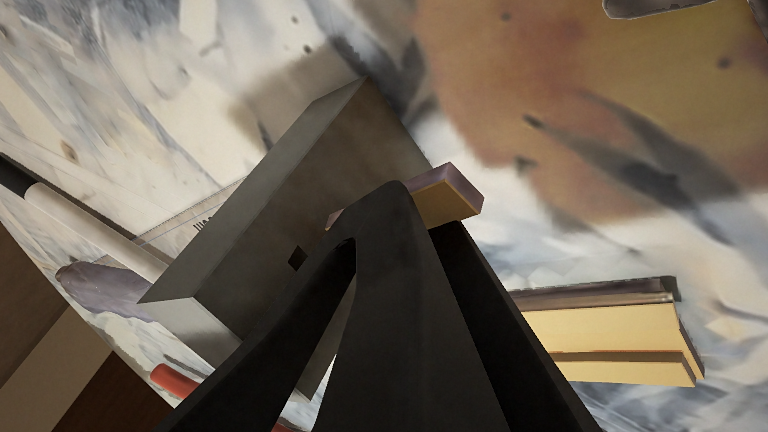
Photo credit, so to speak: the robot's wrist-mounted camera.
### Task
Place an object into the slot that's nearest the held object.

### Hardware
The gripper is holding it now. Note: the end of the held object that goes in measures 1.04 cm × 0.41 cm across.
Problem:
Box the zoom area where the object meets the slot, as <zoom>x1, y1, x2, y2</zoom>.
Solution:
<zoom>220, 100, 510, 390</zoom>
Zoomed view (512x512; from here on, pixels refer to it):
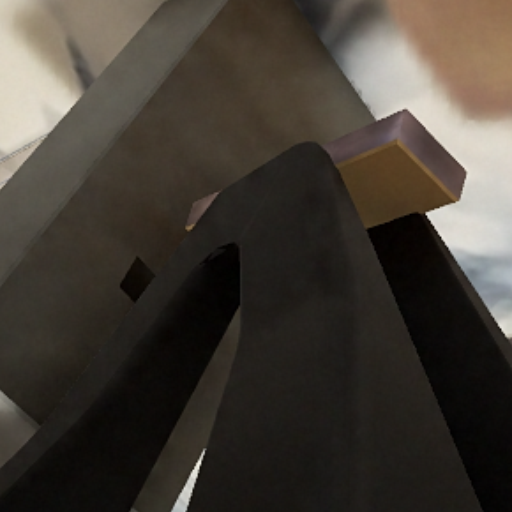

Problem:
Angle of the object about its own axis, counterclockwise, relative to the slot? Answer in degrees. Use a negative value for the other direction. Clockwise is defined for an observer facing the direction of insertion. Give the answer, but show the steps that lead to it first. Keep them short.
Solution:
Across its leading end, its midline runs from (182, 217) to (240, 264)
Matched to the slot, that would run from (184, 213) to (238, 268)
So it's rolled about 8° counterclockwise
Answer: 8

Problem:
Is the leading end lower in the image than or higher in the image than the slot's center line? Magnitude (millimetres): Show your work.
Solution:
Leading end at (212, 241), slot at (156, 301)
Gap along the axis ≈ 3.9 mm
Pushed straight in, it lands at (191, 245)
Its miss has a component of 48.5 px up in the image
Scale that way ≈ 8.13 px/mm
Offset = 48.5 / 8.13 = 6.0 mm
Answer: higher, 6.0 mm

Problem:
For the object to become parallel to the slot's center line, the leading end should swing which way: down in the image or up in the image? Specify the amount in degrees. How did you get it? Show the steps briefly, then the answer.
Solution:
Leading end at (212, 241)
30 mm back along its center line: (402, 172)
If it were straight, that would be at (410, 201)
The difference has a component of 30.0 px up in the image
At about 9.86 px/mm, that's 30.0 / 9.86 = 3.0 mm
Its tail end leans asin(3.0 / 30) = 6° that way, so its leading end points down in the image
Answer: up, 6 deg

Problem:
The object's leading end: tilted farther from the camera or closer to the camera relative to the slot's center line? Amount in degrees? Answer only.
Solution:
0 deg

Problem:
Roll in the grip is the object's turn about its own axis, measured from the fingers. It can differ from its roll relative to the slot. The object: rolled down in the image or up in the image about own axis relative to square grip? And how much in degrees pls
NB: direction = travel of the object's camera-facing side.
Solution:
0 deg

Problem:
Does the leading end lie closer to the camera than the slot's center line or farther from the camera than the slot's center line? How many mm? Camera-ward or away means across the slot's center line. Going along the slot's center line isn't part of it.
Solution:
farther, 6.9 mm

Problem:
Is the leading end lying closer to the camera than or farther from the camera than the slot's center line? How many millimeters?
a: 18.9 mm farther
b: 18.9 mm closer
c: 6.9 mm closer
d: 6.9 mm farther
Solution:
d

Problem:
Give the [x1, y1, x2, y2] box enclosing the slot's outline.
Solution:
[117, 255, 193, 345]

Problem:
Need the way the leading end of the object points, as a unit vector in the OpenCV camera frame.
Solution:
[-0.70, 0.26, 0.66]
